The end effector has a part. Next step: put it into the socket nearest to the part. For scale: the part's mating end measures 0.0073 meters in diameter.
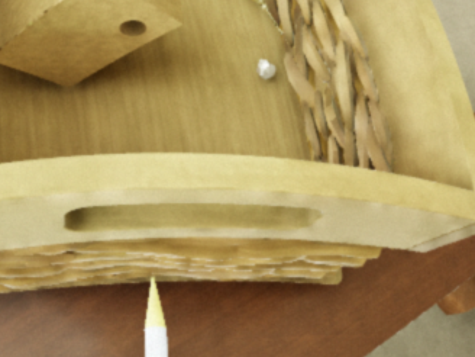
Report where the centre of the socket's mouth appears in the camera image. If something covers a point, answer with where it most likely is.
[132, 28]

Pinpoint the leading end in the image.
[152, 277]

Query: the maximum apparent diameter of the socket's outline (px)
28

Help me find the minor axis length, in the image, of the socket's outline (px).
16

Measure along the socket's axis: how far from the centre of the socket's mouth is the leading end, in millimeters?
110.7 mm

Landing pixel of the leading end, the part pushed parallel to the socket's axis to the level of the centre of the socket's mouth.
[137, 28]

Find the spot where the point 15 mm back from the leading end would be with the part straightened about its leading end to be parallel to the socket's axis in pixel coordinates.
[154, 319]

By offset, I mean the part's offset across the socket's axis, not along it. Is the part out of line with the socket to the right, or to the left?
right

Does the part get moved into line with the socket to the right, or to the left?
left

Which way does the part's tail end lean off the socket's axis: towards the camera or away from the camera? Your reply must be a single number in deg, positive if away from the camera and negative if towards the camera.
-7

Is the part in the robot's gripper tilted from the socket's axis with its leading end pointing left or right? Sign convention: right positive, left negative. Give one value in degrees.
-1

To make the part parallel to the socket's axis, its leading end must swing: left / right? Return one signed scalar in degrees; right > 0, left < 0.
+1

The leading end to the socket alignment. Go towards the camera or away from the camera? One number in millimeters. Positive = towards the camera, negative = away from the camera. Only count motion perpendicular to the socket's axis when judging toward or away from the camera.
+0.4
